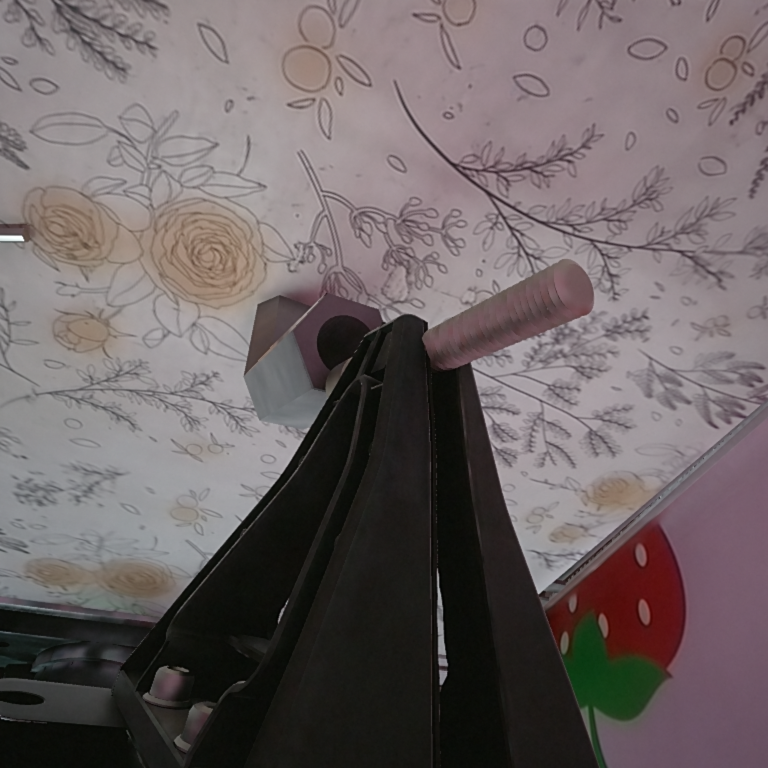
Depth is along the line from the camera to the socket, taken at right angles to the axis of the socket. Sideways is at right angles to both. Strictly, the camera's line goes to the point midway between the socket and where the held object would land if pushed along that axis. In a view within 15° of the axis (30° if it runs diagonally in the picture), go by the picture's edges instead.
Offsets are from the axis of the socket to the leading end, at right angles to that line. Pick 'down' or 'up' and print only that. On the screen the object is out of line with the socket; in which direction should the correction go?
up
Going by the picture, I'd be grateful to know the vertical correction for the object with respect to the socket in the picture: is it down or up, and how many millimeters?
Up, 9.2 mm
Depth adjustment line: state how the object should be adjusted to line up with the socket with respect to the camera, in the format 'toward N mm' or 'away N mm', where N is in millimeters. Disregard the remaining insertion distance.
away 6.1 mm
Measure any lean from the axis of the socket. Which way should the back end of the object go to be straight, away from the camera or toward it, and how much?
Toward the camera, 6 degrees.
